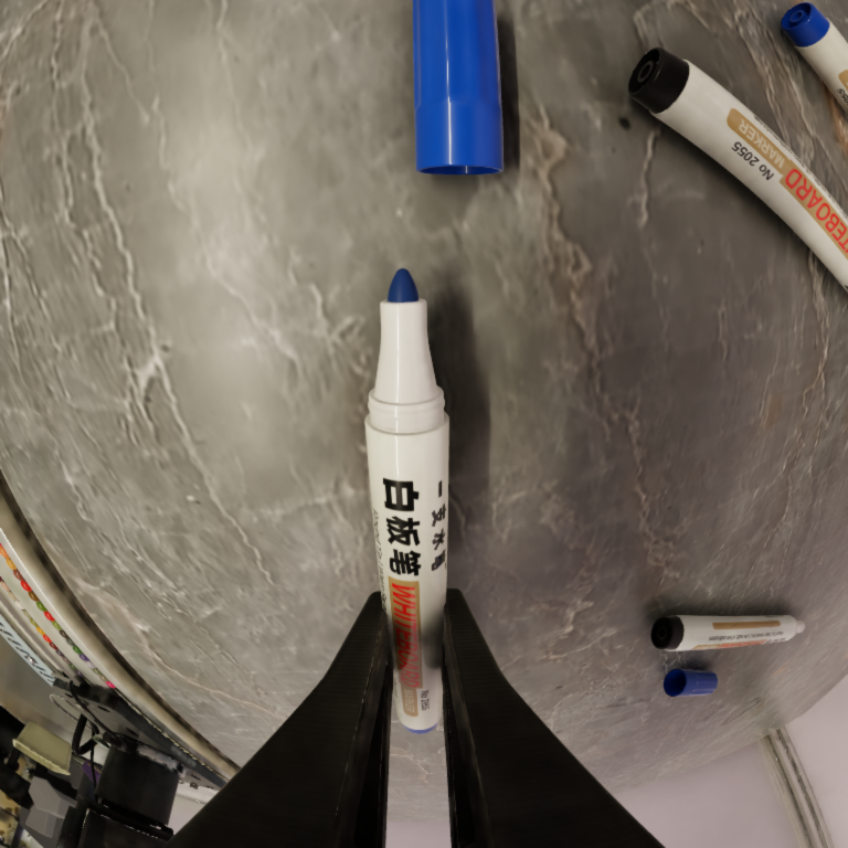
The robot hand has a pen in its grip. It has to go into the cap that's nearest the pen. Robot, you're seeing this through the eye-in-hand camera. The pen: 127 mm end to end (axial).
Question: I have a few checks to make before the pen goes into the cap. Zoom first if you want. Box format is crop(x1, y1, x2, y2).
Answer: crop(180, 100, 590, 510)
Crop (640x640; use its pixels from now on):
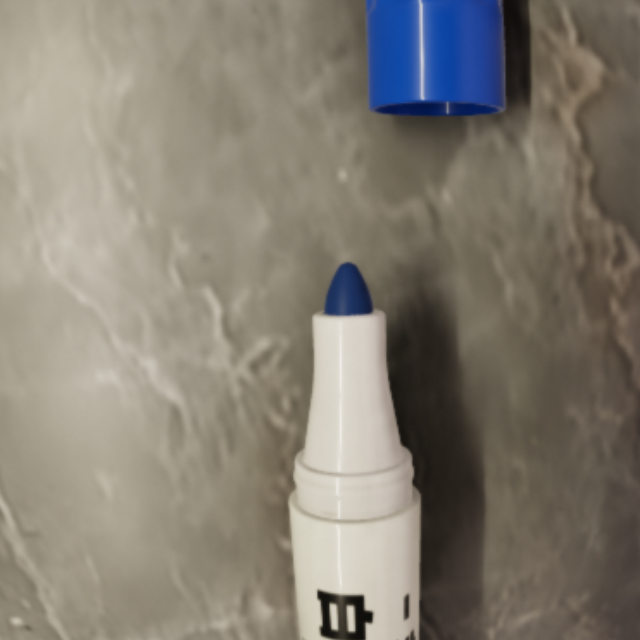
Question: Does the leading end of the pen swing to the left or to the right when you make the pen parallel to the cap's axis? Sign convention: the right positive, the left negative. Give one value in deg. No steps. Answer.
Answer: -1
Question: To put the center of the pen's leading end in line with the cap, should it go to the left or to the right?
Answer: right
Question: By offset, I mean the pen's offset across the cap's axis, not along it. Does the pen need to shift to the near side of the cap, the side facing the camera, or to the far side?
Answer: far
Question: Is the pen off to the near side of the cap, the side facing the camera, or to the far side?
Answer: near
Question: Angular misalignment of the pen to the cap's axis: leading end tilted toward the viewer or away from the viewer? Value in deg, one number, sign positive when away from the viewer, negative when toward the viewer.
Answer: 4
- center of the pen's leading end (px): (347, 262)
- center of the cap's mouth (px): (437, 109)
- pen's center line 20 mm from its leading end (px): (353, 461)
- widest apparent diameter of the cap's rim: 119 px
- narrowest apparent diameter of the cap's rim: 13 px
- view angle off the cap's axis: 83 degrees
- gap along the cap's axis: 15.4 mm
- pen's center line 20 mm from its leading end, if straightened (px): (355, 456)
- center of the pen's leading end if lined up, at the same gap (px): (439, 251)
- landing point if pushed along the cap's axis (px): (341, 100)
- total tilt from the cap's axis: 4 degrees
